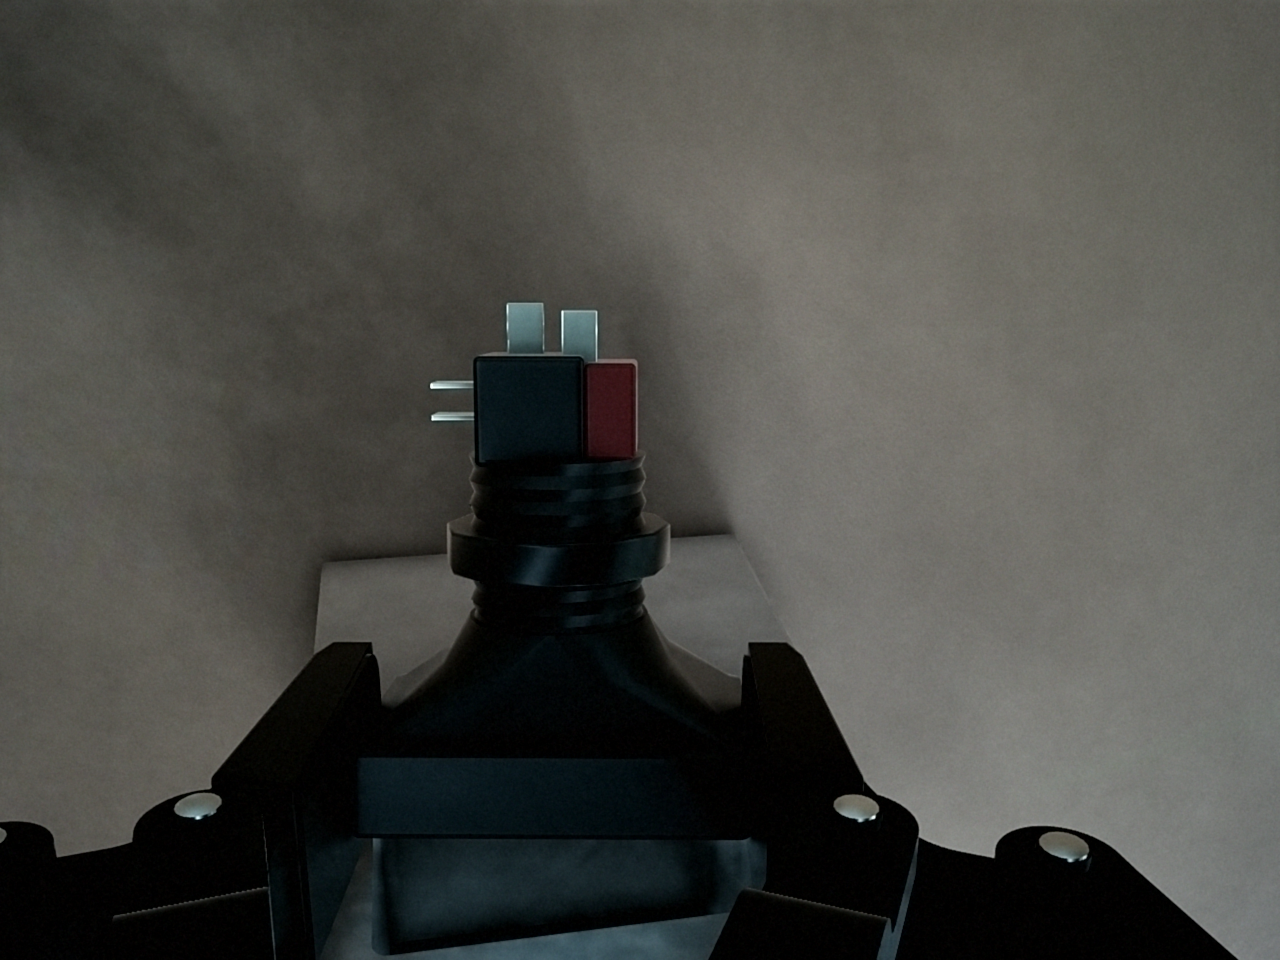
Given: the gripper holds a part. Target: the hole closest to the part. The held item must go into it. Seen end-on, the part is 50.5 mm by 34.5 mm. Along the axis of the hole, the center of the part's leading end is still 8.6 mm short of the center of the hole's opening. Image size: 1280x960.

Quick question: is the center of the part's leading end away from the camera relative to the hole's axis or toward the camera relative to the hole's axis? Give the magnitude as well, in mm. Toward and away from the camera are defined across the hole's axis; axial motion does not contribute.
toward, 0.4 mm
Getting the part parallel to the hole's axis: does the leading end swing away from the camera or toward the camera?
away
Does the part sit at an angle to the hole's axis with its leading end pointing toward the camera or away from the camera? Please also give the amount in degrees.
toward, 18°
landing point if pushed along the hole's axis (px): [561, 835]
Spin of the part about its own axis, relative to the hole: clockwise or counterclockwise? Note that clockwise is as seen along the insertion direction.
clockwise
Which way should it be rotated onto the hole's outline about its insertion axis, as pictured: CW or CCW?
CCW
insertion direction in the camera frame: [-0.02, 0.90, 0.44]
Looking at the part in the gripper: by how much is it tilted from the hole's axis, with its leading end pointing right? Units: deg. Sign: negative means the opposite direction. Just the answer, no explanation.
0
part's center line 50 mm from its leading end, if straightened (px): [558, 451]
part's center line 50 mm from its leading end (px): [557, 418]
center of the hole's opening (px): [562, 833]
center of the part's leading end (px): [560, 786]
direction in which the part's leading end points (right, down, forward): [0.00, 0.99, 0.14]
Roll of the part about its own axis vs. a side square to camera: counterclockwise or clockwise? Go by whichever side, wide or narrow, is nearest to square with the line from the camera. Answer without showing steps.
clockwise
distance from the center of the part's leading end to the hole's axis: 0.4 mm
